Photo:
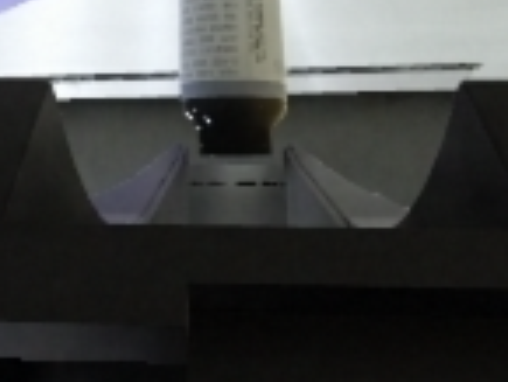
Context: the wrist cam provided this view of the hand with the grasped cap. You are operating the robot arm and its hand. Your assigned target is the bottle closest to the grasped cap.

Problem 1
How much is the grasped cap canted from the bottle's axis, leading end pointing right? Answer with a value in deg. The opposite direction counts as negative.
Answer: 1

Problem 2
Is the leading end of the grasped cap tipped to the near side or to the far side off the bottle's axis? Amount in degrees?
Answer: far side, 1°

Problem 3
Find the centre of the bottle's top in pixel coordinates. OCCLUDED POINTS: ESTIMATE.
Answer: (235, 155)

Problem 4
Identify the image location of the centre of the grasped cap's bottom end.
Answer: (235, 165)

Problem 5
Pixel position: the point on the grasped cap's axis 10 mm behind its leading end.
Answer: (237, 221)

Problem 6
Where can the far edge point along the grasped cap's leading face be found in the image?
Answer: (236, 166)

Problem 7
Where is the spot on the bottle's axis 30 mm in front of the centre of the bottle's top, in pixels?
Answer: (242, 331)

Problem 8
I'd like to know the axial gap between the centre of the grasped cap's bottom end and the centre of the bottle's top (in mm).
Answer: 1.9 mm

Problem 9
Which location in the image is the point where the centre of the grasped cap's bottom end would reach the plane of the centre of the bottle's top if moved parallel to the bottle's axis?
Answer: (235, 155)
